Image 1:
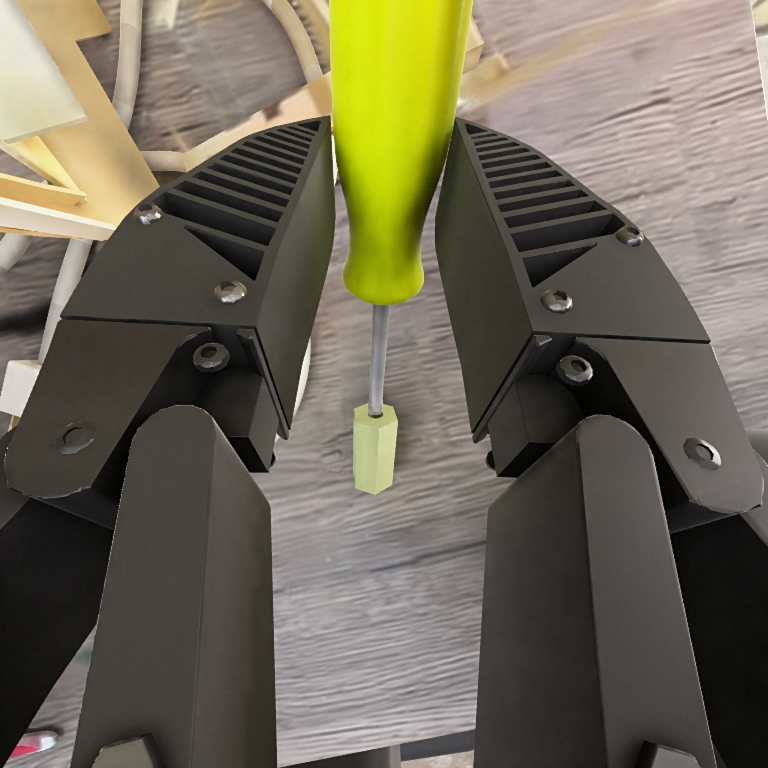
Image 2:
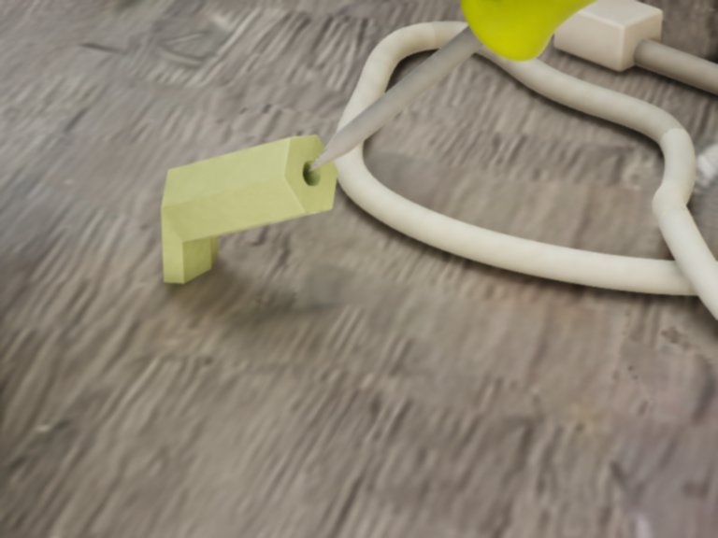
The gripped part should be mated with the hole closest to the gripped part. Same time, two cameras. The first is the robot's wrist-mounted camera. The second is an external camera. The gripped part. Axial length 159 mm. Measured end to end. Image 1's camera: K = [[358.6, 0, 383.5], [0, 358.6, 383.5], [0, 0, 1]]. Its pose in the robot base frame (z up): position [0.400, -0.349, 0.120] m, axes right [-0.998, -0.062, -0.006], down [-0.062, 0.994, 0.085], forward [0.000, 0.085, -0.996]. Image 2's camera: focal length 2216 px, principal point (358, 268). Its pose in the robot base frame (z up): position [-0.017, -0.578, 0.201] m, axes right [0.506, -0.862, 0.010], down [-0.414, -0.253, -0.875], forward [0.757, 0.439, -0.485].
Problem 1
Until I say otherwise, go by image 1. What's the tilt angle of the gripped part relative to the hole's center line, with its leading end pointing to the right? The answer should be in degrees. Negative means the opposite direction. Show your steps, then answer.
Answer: Leading end at (374, 414)
50 mm back along its center line: (380, 333)
If it were straight, that would be at (380, 309)
The difference has a component of 1.4 px to the right
At about 2.72 px/mm, that's 1.4 / 2.72 = 0.5 mm
Its tail end leans asin(0.5 / 50) = 1° that way, so its leading end points to the left
=> -1

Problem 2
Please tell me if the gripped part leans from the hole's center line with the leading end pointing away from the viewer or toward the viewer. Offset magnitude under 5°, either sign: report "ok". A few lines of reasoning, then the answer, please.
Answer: If it were straight, the gripped part would be seen about 54° from end-on
It's seen about 34° from end-on
Its tail end leans 54 - 34 = 20° toward the viewer, so its leading end points away from the viewer
=> away

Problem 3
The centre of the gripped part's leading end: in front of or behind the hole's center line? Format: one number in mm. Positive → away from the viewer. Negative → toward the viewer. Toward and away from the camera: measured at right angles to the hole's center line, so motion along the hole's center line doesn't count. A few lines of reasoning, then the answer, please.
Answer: Image 1: leading end at (374, 414), hole at (375, 414)
Image 2: leading end at (313, 166), hole at (311, 173)
Let g be the gap along the axis, d the offset away from image 1's camera, and s the offset to the right in image 1
s ≈ -0.3 mm
In image 1 it looks 0.0 mm out along the axis: 0.8 g + 0.59 d = 0.0
In image 2 it looks -1.6 mm across the axis (down is positive): 0.96 d + 0.26 s = -1.6
Solving: g = 1.2 mm, d = -1.6 mm
=> -1.6

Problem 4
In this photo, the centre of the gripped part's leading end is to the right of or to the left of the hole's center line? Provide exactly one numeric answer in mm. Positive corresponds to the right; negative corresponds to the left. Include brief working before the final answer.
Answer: Leading end at (374, 414), hole at (375, 414)
Gap along the axis ≈ 1.2 mm
Pushed straight in, it lands at (374, 416)
Its miss has a component of 0.6 px to the left
Scale that way ≈ 2.17 px/mm
Offset = 0.6 / 2.17 = 0.3 mm
=> -0.3

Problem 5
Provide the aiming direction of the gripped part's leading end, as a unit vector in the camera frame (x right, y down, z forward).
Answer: [-0.06, 0.63, 0.77]

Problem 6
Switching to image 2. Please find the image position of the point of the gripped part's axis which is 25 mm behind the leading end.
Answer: (374, 116)

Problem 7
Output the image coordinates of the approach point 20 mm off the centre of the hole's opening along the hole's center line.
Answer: (374, 157)

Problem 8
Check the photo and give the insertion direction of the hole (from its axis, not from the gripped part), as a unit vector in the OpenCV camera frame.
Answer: [-0.78, 0.17, 0.61]

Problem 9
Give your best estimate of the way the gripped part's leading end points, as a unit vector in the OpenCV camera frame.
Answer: [-0.60, 0.44, 0.67]

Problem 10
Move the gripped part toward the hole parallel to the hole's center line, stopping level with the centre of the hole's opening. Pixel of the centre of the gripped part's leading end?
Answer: (309, 167)

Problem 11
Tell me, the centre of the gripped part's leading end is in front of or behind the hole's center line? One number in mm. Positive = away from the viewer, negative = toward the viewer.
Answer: -0.2

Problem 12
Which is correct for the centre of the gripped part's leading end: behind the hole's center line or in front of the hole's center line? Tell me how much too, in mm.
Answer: 0.2 mm in front

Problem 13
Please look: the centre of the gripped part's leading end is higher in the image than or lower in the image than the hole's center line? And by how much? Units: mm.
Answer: 1.6 mm higher

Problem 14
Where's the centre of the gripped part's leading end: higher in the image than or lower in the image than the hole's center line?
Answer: higher
